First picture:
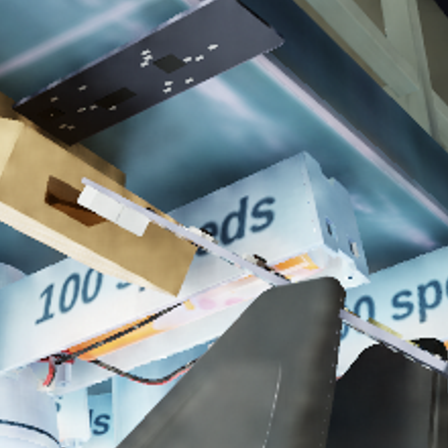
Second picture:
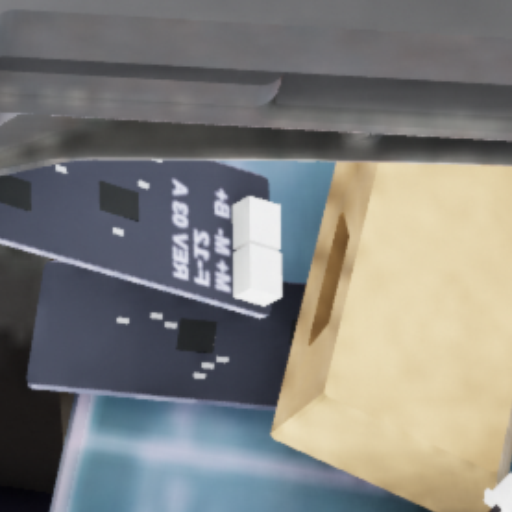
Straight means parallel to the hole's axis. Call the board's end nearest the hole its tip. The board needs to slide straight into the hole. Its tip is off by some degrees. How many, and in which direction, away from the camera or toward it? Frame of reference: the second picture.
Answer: 17 degrees, away from the camera.
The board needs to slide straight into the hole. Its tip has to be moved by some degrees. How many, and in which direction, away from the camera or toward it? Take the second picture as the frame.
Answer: 17 degrees, toward the camera.
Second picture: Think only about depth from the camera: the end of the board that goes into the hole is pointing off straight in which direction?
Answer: Away from the camera
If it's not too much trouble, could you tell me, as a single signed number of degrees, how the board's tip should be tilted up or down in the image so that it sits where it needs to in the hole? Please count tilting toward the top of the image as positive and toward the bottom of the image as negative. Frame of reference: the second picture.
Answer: -7°
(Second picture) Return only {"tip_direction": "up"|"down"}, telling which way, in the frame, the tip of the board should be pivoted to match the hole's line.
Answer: {"tip_direction": "down"}
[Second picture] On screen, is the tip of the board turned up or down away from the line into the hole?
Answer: up
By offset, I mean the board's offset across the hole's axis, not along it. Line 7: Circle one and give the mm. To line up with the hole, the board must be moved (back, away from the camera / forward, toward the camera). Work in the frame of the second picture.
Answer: Forward, toward the camera, 2.3 mm
